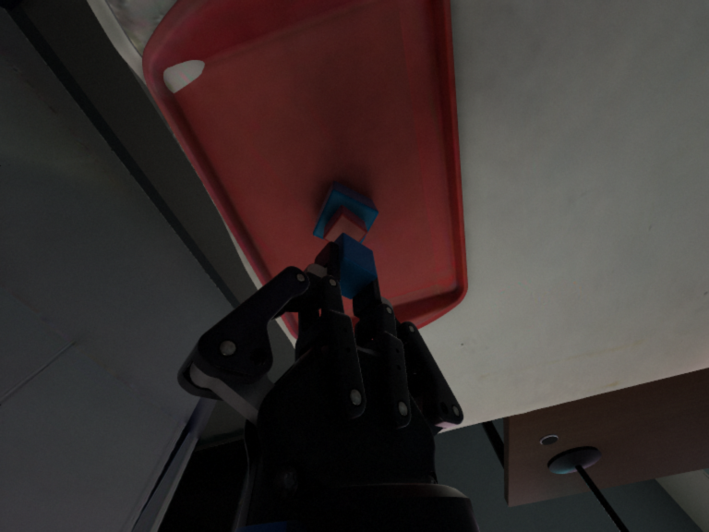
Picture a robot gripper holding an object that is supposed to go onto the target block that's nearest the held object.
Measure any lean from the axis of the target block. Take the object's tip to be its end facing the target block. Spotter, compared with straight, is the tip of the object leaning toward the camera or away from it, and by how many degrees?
Toward the camera, 12.8°
